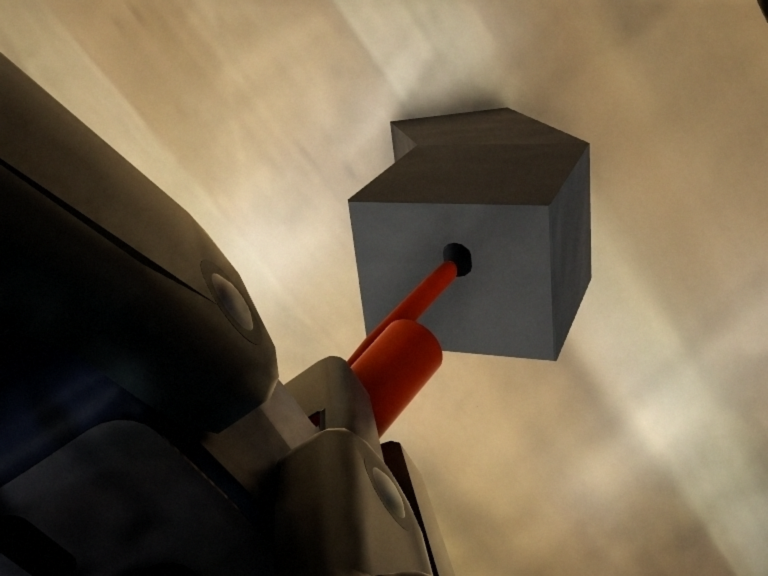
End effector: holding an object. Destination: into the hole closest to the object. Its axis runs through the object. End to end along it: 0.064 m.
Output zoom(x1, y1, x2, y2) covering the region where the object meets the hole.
zoom(330, 210, 500, 380)
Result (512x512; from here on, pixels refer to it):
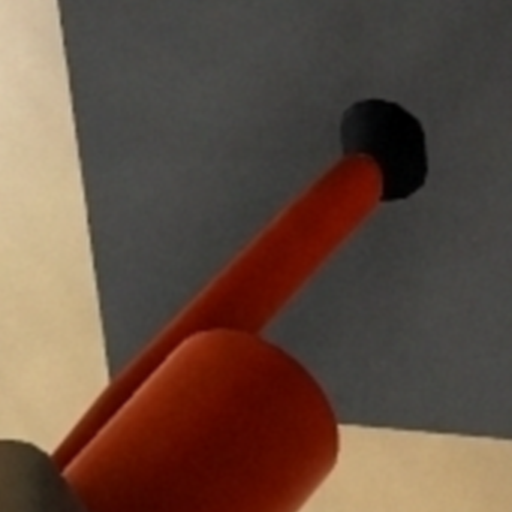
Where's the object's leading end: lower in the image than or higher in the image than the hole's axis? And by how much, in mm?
Lower, 0.1 mm
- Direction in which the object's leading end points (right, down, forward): [0.50, -0.49, 0.71]
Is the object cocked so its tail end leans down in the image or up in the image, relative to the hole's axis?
Down
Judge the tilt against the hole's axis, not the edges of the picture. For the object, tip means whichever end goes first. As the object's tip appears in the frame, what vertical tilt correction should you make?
Tip tilted down
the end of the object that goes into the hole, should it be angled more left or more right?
left
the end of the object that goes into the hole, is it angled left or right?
right
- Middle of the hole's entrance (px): (383, 150)
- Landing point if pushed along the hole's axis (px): (383, 152)
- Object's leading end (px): (367, 172)
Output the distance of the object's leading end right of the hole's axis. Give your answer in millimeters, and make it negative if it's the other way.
0.0
